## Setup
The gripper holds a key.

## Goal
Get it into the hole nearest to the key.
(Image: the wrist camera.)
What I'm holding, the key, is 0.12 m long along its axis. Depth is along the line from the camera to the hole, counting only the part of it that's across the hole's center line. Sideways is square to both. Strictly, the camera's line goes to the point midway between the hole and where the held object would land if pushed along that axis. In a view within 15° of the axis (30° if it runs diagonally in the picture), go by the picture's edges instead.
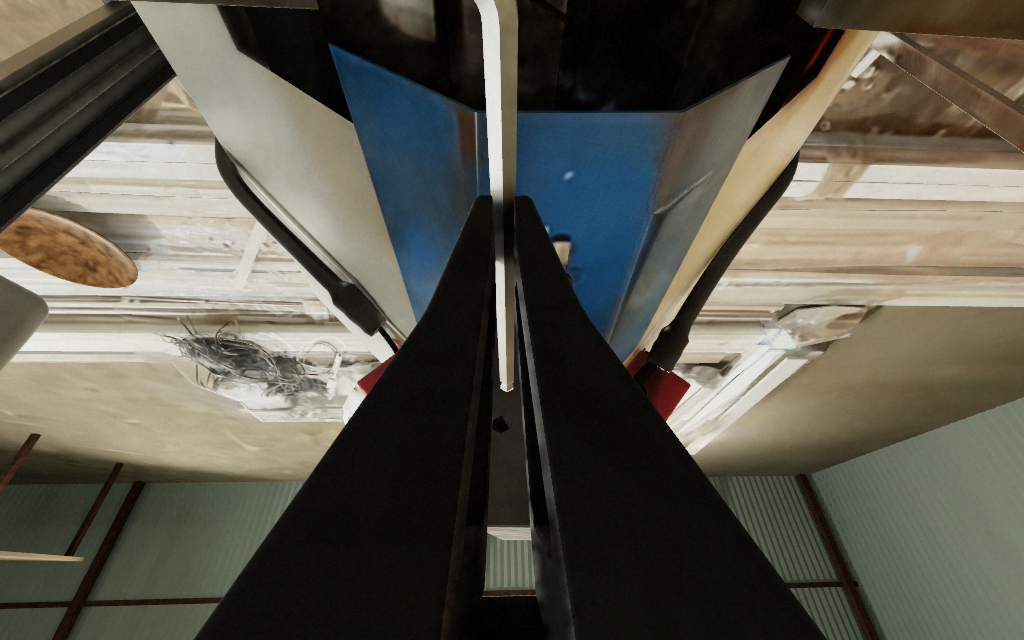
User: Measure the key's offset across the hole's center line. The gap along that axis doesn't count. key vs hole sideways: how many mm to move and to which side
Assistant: 8.6 mm, left
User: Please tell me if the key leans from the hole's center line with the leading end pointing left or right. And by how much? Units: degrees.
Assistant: left, 10 degrees
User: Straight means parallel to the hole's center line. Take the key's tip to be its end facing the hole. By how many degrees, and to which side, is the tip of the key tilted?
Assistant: 10° to the left
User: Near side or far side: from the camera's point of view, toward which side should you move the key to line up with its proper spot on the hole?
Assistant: Near side
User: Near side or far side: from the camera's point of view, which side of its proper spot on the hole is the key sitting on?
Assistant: Far side
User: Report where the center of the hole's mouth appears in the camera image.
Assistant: [501, 424]
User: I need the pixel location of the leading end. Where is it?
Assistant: [507, 387]
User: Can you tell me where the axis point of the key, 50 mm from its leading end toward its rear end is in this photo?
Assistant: [505, 302]
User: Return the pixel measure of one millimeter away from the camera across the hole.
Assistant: 2.4
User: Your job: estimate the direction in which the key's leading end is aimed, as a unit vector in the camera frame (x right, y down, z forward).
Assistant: [0.00, 0.60, 0.80]
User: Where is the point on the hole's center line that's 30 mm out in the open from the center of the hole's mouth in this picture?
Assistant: [481, 392]
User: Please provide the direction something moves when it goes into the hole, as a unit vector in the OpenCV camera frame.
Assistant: [0.19, 0.57, 0.80]
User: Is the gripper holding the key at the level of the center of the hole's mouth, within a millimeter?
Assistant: no
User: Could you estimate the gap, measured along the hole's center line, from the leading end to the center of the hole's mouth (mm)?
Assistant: 13.1 mm
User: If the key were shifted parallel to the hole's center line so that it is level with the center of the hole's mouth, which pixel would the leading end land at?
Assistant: [513, 401]
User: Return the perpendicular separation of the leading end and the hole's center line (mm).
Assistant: 10.5 mm
